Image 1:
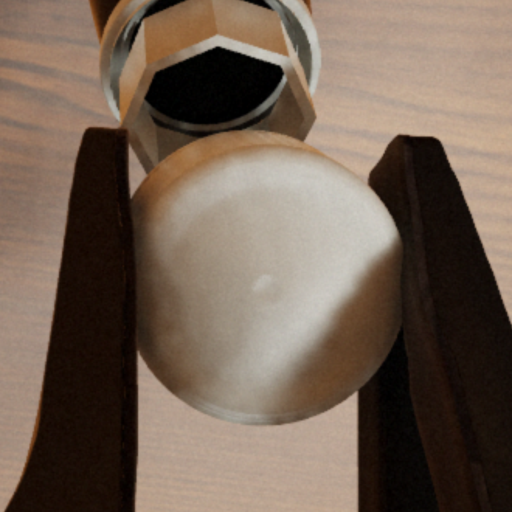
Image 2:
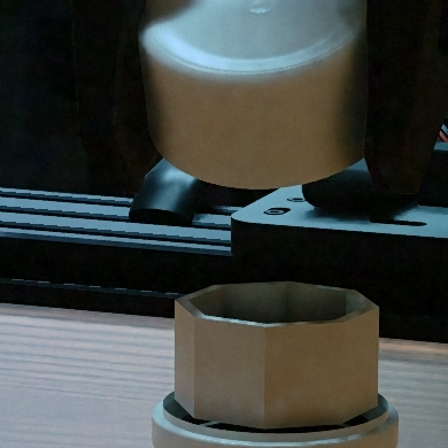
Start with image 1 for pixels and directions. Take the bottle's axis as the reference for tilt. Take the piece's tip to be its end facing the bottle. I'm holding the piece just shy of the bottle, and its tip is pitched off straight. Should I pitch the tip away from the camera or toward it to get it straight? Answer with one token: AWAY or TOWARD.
TOWARD

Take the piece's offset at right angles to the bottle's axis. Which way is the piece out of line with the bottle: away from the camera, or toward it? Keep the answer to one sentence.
It is out of line away from the camera.

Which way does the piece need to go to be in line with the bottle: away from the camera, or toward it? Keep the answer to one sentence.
It needs to go toward the camera.

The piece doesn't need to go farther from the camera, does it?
No, it doesn't.

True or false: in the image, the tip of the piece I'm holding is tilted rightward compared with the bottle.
False

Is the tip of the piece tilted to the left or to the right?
The tip is tilted to the left.

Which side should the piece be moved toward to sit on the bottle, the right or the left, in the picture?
left

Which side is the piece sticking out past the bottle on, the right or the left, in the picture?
right
